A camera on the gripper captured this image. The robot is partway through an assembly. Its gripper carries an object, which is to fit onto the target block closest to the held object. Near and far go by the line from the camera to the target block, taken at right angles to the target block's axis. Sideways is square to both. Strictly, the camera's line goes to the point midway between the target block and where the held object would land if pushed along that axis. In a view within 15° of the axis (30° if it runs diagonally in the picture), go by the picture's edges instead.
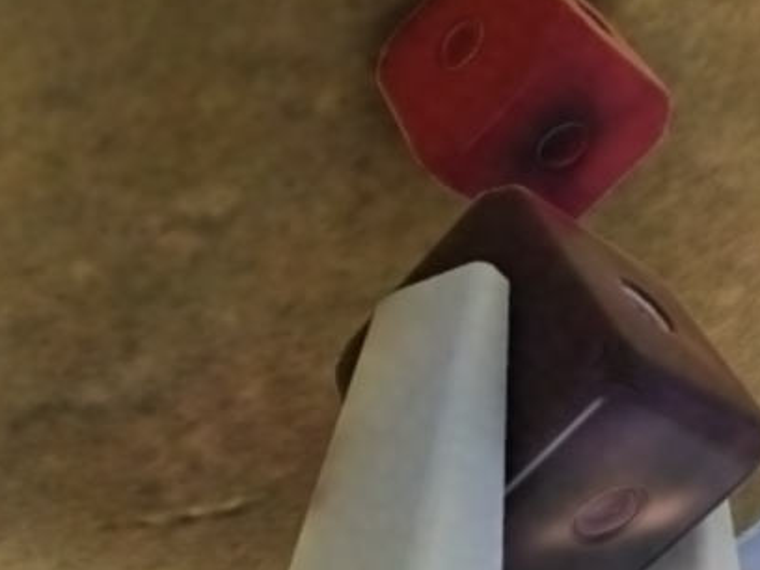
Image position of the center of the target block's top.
[565, 148]

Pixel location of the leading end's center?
[497, 315]

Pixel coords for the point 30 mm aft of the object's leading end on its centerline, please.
[588, 479]

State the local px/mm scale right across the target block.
6.5

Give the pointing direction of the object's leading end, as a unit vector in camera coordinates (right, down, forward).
[-0.37, -0.52, 0.77]

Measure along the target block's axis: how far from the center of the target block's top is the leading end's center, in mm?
24 mm

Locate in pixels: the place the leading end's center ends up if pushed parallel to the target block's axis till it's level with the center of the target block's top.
[438, 203]

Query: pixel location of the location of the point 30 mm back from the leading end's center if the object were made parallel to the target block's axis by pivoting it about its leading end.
[593, 494]

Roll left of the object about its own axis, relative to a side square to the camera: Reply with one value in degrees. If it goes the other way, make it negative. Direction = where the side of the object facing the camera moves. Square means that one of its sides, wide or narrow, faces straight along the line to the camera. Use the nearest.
25

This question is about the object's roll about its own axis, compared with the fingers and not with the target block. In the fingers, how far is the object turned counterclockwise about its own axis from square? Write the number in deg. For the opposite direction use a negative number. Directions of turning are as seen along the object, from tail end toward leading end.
1

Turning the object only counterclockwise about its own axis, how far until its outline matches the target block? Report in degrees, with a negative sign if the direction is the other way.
-1

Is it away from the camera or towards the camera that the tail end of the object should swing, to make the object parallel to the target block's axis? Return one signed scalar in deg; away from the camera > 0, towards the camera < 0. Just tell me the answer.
8
